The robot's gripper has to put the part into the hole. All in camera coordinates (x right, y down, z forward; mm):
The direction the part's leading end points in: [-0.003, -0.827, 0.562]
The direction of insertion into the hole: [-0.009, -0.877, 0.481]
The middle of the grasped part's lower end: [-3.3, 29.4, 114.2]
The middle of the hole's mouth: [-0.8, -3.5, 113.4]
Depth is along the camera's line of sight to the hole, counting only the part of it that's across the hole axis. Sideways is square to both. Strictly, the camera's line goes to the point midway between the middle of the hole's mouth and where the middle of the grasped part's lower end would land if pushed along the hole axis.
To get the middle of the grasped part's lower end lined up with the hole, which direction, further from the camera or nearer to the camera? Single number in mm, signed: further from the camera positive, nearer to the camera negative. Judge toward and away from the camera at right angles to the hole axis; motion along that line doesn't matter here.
-17
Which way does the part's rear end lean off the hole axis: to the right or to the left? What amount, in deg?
left, 0.5°
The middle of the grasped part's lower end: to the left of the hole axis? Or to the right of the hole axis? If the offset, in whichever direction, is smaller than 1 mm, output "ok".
left
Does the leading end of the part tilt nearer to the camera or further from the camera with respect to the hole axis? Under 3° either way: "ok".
further
